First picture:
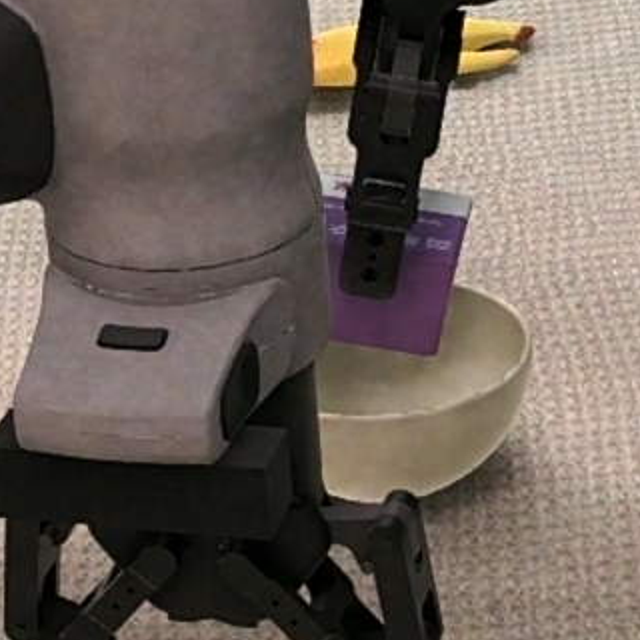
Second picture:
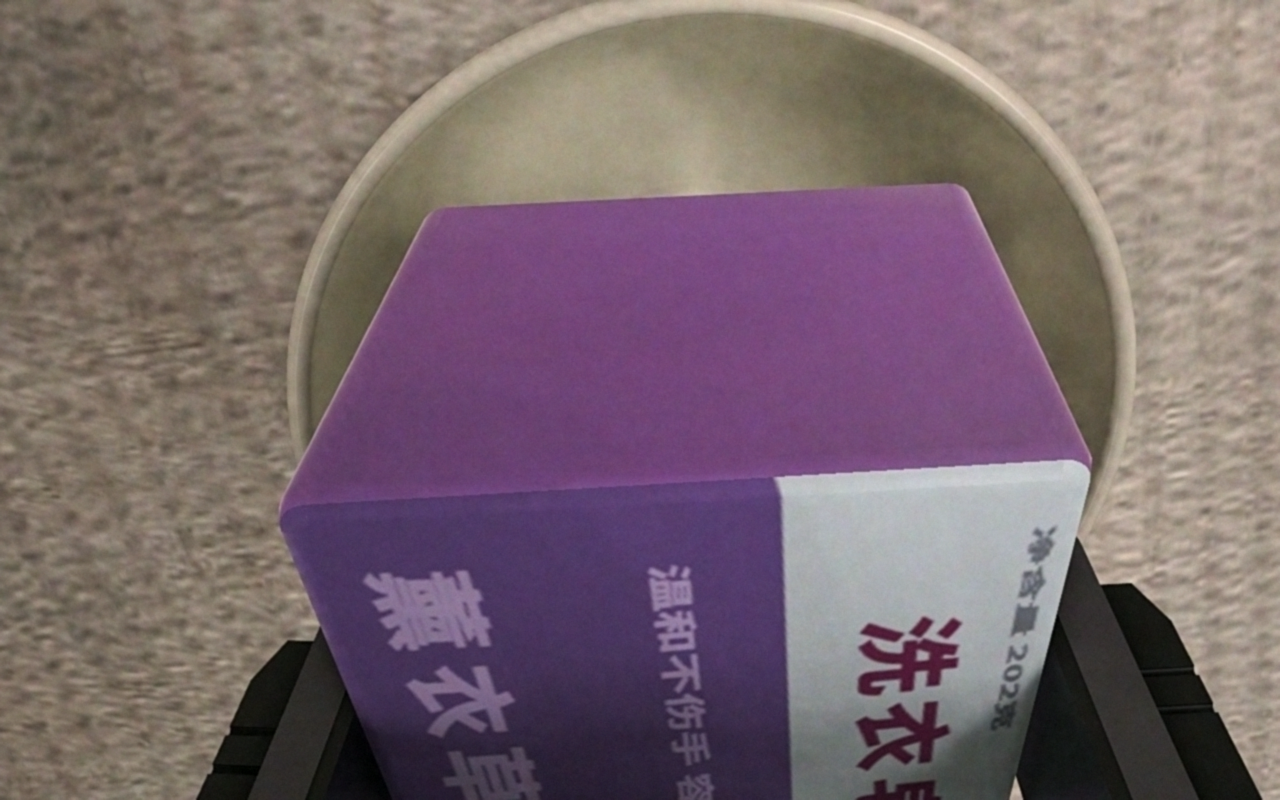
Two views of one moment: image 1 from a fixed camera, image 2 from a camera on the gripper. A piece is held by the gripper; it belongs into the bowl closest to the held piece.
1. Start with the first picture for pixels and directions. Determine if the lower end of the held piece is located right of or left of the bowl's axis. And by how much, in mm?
left, 8.2 mm
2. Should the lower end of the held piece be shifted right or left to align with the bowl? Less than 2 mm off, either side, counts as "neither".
right
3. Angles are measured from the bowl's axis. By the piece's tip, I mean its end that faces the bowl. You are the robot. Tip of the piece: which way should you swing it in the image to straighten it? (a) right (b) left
a
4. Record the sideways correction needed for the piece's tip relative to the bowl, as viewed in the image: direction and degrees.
Right, 12°
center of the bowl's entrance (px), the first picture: (377, 343)
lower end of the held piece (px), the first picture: (354, 312)
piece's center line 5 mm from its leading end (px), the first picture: (356, 300)
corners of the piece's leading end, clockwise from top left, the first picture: (270, 264), (448, 294), (442, 361), (257, 330)
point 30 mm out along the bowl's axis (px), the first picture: (373, 275)
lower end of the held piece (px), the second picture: (707, 434)
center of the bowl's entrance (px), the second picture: (711, 437)
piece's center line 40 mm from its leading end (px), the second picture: (745, 692)
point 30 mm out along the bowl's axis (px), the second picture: (727, 554)
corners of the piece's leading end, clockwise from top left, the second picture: (422, 204), (968, 154), (914, 601), (519, 634)
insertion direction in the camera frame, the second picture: [-0.01, -0.43, 0.90]
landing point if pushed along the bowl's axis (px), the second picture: (700, 386)
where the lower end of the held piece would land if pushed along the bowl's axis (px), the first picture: (356, 345)
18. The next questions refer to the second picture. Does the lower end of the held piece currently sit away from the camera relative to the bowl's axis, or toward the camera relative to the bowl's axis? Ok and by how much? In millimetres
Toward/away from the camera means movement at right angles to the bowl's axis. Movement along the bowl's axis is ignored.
toward, 8.2 mm
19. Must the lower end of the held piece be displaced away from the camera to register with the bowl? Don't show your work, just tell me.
yes
